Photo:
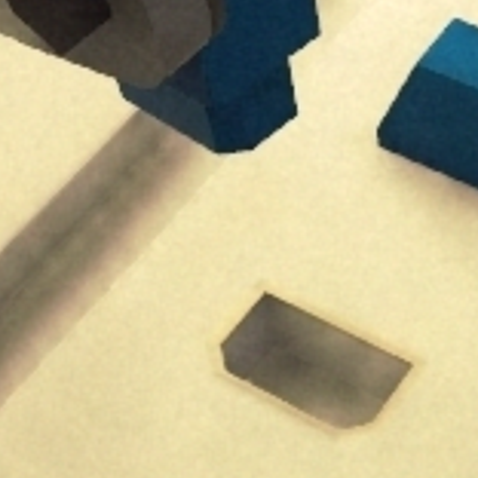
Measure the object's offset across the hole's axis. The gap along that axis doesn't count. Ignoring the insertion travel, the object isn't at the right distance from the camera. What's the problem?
It's too far from the camera.

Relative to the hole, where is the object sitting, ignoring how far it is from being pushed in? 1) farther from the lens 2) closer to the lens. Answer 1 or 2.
1

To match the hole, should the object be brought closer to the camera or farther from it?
Closer

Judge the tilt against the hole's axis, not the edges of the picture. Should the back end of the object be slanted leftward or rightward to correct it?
It should be slanted rightward.

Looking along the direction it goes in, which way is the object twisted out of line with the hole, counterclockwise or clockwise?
It's twisted 11° clockwise out of line.

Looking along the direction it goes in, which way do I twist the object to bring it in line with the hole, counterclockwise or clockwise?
Twist it 11° counterclockwise.

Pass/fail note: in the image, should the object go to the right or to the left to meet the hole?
To the right

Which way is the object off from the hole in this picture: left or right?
left

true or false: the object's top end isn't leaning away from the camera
false

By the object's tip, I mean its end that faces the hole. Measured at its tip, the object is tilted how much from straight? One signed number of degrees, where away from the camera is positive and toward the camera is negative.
-6°
